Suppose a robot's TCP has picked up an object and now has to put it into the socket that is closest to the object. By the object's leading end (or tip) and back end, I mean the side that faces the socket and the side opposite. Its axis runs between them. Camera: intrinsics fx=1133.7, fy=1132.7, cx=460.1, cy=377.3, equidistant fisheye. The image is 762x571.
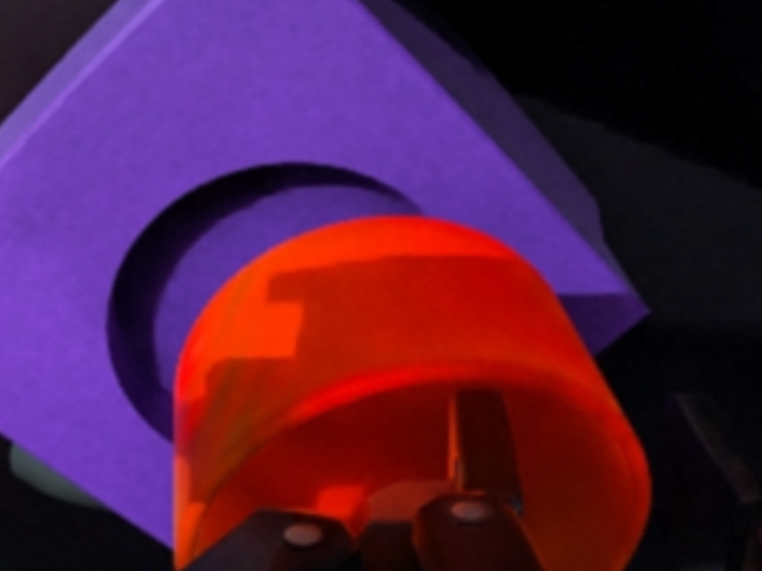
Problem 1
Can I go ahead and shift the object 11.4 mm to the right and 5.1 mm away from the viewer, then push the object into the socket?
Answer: Not yet. That move goes the wrong way. Swing the object's back end 7.0° toward the viewer, pivoting on its leading end. Move the object 11.4 mm to the left and 5.1 mm away from the viewer. Then slide it straight in.
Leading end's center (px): (372, 376)
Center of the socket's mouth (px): (289, 331)
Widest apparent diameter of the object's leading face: 390 px
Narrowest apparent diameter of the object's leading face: 291 px
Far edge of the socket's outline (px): (318, 471)
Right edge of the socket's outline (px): (468, 298)
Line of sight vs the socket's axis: 31.8°
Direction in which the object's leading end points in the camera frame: [-0.23, -0.65, 0.73]
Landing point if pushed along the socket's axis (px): (353, 292)
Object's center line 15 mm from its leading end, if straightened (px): (388, 438)
